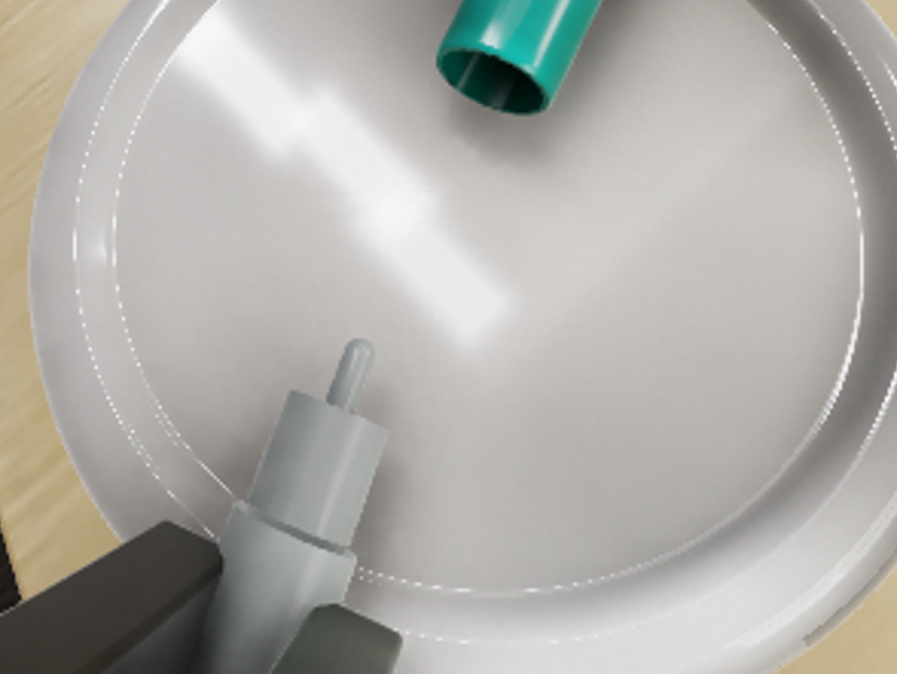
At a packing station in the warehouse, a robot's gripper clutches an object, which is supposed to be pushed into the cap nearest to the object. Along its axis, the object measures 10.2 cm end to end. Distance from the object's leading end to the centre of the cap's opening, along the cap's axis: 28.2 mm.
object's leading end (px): [365, 338]
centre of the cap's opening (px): [491, 82]
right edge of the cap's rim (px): [542, 105]
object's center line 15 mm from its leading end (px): [303, 506]
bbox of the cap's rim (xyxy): [441, 50, 543, 112]
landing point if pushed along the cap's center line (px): [489, 81]
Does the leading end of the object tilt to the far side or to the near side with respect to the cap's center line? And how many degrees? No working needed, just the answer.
far side, 2°
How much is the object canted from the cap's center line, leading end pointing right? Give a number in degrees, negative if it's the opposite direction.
-6
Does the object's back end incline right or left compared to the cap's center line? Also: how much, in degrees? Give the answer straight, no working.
right, 6°
